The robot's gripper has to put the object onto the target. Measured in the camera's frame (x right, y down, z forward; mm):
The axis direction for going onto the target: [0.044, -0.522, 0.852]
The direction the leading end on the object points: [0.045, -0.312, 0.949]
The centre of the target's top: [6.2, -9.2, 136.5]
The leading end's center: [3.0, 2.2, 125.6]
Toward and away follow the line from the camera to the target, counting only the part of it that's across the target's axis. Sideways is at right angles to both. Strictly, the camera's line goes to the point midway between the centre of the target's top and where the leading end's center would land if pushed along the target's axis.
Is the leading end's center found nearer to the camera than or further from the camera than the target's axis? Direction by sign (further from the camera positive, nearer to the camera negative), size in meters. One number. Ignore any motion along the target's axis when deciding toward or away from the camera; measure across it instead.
0.0040
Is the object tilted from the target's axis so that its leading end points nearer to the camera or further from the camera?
further
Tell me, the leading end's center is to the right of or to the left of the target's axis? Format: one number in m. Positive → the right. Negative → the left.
-0.0026
